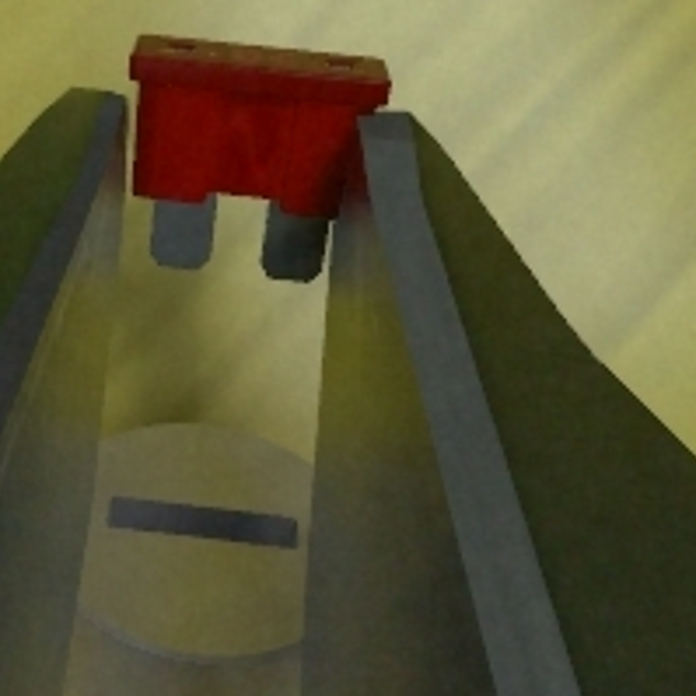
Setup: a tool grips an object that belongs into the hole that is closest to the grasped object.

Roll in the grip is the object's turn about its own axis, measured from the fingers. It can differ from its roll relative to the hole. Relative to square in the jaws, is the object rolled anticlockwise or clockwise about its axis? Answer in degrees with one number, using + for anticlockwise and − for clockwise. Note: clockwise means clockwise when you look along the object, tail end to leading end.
0
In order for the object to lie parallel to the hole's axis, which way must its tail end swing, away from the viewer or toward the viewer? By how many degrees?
5° away
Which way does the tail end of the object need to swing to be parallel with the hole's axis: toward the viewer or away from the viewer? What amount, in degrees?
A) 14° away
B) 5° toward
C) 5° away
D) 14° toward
C
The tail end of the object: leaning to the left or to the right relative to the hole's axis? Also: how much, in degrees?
0°
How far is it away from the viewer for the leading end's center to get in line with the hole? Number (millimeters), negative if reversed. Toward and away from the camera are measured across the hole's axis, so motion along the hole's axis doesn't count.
6
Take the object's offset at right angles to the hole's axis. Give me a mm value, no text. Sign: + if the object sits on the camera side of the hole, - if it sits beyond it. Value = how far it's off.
6
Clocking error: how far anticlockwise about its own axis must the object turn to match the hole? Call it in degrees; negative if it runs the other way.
1
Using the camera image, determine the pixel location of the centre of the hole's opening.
(202, 521)
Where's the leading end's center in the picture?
(233, 273)
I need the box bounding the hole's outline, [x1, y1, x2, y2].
[105, 495, 299, 549]
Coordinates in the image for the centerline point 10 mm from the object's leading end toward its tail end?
(246, 167)
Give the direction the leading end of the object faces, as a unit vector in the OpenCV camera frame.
[-0.08, 0.89, 0.44]
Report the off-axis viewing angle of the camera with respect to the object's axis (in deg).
57
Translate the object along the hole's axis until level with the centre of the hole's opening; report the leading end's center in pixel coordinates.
(197, 566)
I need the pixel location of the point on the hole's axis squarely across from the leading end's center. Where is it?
(237, 242)
